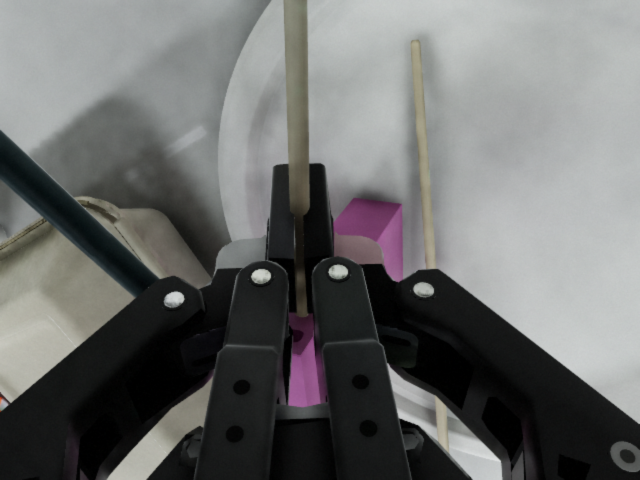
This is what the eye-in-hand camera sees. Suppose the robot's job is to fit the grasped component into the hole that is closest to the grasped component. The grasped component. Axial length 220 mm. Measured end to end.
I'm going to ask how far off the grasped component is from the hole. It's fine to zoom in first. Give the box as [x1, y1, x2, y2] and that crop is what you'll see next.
[230, 230, 360, 360]
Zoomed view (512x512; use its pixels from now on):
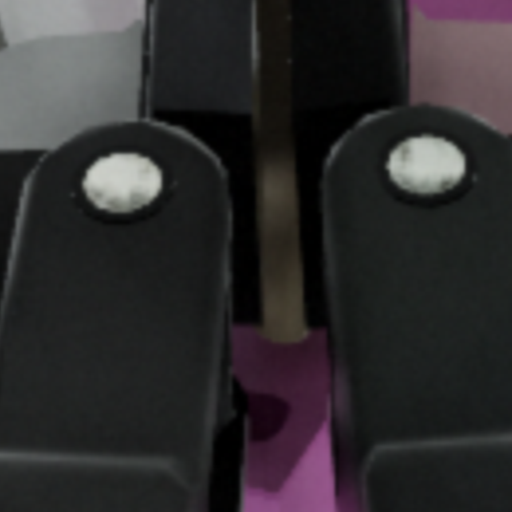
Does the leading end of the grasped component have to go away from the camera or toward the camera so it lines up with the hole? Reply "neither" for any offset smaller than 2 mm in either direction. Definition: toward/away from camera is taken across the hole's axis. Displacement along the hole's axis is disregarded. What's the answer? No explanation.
toward
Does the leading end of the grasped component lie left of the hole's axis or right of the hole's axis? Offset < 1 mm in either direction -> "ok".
right
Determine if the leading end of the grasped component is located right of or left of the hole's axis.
right
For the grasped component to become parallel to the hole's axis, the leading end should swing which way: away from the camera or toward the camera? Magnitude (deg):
toward, 13°
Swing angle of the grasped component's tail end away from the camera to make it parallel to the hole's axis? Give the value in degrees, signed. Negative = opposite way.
13
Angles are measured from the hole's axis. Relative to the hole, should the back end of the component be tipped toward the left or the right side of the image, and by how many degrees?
Toward the left side, 4 degrees
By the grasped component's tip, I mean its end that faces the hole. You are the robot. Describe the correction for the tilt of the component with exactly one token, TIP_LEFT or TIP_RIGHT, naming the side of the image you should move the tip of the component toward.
TIP_RIGHT
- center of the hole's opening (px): (251, 416)
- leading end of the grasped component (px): (283, 322)
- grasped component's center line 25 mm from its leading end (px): (278, 92)
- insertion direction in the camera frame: [0.08, 0.85, 0.52]
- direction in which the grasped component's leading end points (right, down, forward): [-0.01, 0.72, 0.69]
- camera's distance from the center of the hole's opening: 17.1 cm
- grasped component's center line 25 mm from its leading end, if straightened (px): (248, 46)
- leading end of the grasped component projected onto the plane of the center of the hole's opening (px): (285, 334)
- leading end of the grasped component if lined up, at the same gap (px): (249, 404)
